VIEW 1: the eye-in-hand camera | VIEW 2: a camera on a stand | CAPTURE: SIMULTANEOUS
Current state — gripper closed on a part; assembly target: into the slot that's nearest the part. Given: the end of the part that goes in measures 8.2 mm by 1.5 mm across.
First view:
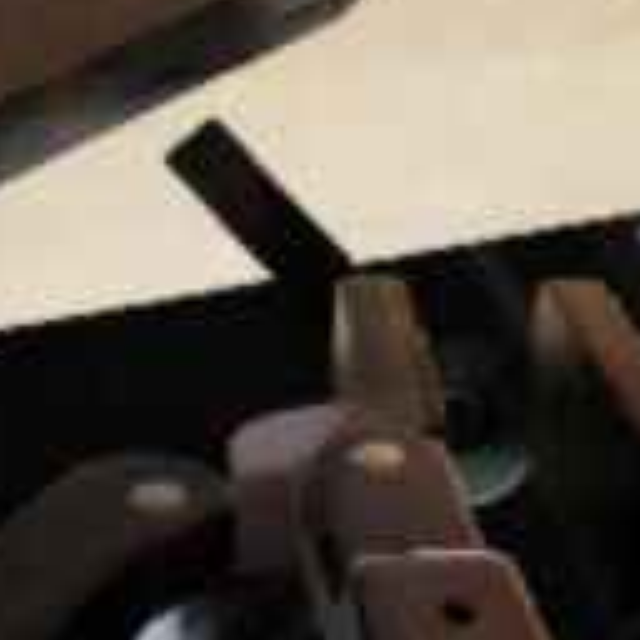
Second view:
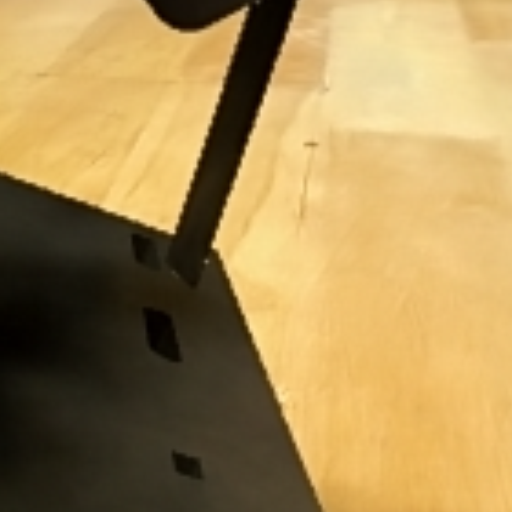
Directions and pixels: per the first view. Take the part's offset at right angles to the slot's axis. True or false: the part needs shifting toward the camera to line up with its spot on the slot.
False
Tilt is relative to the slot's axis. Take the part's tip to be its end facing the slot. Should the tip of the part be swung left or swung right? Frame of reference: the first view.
It should be swung right.
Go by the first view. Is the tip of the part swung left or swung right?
It's swung left.
